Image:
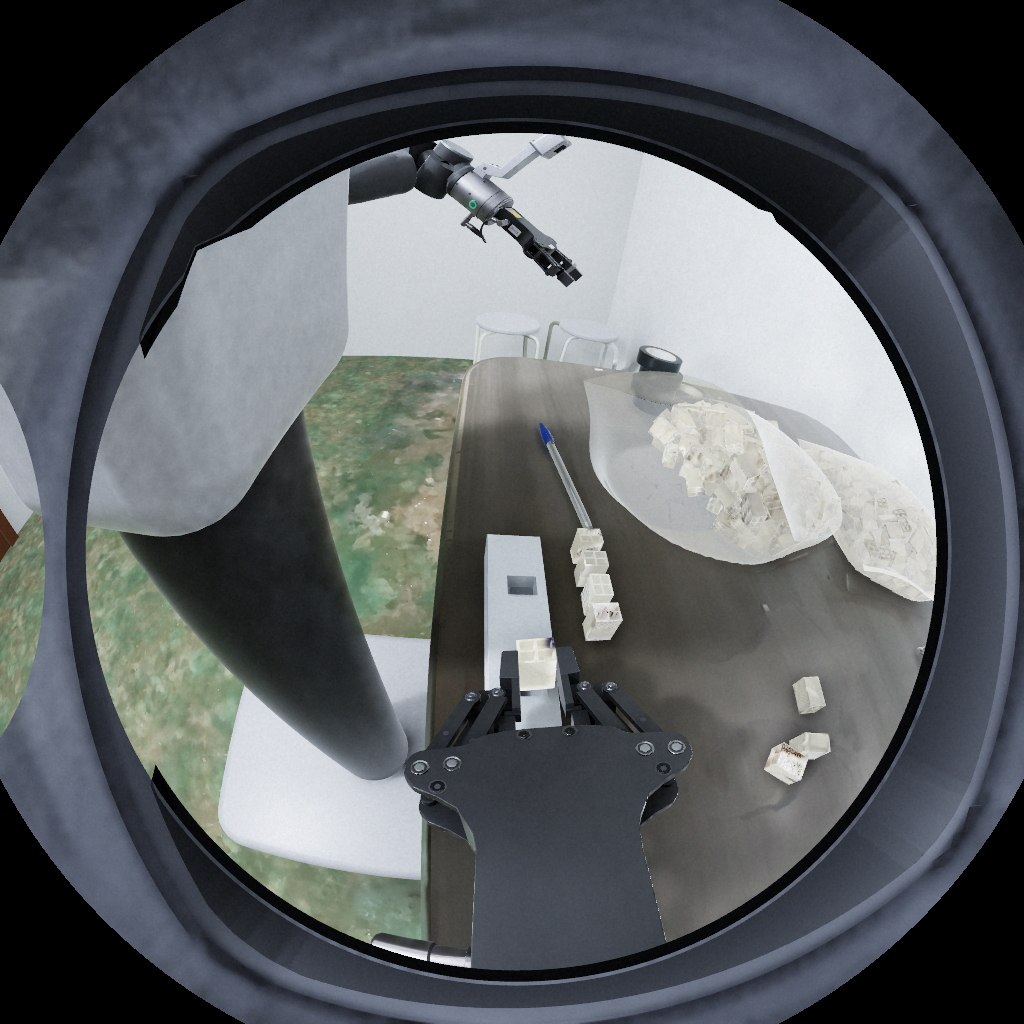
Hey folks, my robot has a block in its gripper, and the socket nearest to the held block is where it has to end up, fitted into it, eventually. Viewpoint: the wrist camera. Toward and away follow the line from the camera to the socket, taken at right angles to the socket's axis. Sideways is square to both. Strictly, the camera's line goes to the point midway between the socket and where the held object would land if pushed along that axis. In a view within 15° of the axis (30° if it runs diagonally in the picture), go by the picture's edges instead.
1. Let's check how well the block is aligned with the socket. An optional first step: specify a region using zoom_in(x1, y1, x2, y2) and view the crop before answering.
zoom_in(470, 620, 570, 720)
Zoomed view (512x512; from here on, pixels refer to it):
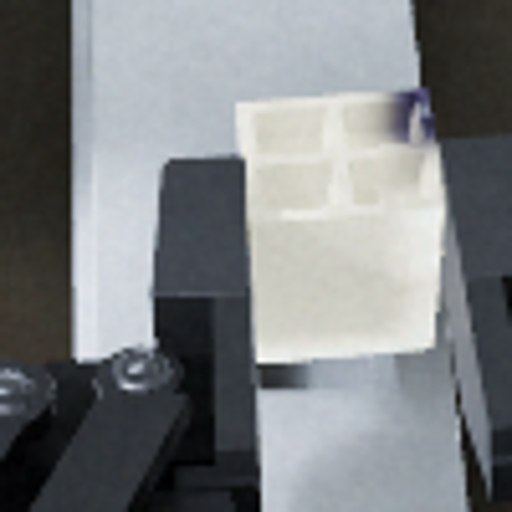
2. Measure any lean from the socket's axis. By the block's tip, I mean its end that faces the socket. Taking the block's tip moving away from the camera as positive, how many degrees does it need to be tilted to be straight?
6°
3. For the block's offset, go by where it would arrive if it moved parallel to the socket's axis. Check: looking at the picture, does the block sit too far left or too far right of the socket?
Too far right
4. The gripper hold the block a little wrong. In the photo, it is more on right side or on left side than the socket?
Right side
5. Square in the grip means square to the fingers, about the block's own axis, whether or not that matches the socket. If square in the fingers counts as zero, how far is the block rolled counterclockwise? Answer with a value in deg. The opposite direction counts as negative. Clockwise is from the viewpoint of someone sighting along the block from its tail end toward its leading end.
+3
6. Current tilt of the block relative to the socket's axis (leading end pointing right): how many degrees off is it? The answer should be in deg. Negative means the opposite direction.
+11
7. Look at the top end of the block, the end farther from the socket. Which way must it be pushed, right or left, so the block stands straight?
Right
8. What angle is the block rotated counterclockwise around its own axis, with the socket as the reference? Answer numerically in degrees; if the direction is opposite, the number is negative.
+1
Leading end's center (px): (334, 298)
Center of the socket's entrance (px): (304, 326)
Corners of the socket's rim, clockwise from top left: (212, 263), (385, 263), (398, 389), (218, 391)
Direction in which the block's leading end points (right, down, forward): [0.02, 0.84, 0.55]
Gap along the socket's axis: 8.5 mm
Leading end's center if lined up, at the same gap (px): (318, 294)
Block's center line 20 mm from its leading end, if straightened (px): (372, 213)
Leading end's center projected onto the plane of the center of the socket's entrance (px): (320, 330)
